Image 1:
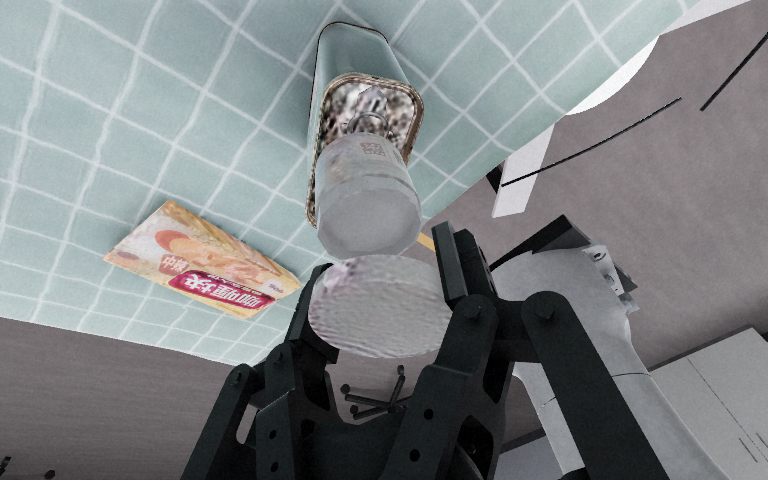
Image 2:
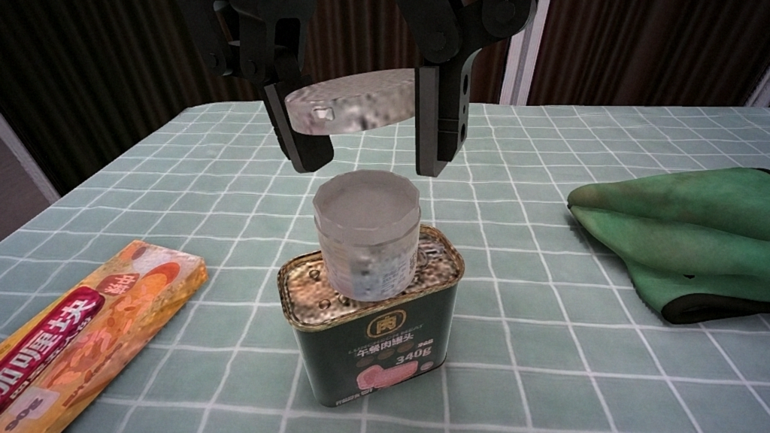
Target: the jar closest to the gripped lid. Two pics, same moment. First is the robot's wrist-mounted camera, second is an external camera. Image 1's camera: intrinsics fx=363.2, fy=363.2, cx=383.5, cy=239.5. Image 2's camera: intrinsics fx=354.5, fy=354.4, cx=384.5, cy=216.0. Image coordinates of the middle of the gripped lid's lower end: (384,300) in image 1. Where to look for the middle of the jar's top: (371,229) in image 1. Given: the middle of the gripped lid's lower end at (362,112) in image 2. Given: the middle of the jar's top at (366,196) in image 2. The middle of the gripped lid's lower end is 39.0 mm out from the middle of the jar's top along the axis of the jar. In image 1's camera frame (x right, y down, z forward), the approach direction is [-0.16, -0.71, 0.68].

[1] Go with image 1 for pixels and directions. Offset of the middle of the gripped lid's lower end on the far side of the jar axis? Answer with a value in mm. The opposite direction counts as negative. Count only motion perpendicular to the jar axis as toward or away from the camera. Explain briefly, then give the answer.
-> Image 1: leading end at (384,300), jar at (371,229)
Image 2: leading end at (362,112), jar at (366,196)
Let g be the gap along the axis, d the offset away from image 1's camera, and s the offset to the right in image 1
s ≈ -0.3 mm
In image 1 it looks 27.2 mm out along the axis: 0.71 g + 0.71 d = 27.2
In image 2 it looks 32.5 mm out along the axis: 0.82 g - 0.36 d - 0.44 s = 32.5
Solving: g = 39.1 mm, d = -0.8 mm
So: -0.8
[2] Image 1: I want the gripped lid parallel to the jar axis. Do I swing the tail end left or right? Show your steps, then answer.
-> Leading end at (384,300)
10 mm back along its center line: (383,323)
If it were straight, that would be at (389,323)
The difference has a component of 5.7 px left
At about 2.77 px/mm, that's 5.7 / 2.77 = 2.1 mm
Its tail end leans asin(2.1 / 10) = 12° that way, so its leading end points right
So: Right
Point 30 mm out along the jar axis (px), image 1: (381,282)
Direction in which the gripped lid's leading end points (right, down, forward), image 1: [0.04, -0.74, 0.68]
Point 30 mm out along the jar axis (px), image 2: (363,134)
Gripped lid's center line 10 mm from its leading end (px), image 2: (357,85)
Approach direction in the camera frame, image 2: [0.02, 0.79, 0.61]
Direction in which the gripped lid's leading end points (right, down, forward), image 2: [0.16, 0.86, 0.48]
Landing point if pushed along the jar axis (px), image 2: (367,195)
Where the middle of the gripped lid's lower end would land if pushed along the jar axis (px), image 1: (370,229)
